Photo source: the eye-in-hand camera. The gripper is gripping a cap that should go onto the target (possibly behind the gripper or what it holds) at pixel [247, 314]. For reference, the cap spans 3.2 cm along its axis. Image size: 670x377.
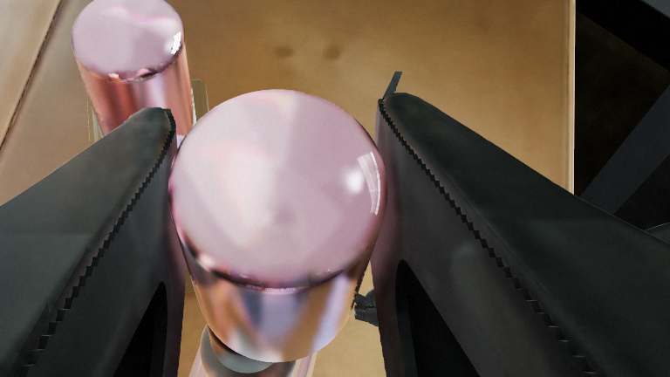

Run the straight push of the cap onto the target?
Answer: Not yet. Swing the cap's rear end 4° to the far side, pivoting on its lower end. Move the cap 3.8 mm left and 2.1 mm to the far side. Then slide it straight on.

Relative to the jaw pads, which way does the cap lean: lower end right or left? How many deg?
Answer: 0°
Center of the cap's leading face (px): (277, 283)
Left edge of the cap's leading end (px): (197, 284)
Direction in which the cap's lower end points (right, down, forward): [-0.07, 0.41, 0.91]
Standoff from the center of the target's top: 17.9 mm
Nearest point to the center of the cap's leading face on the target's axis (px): (245, 267)
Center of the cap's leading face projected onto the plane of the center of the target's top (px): (274, 328)
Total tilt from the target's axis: 4°
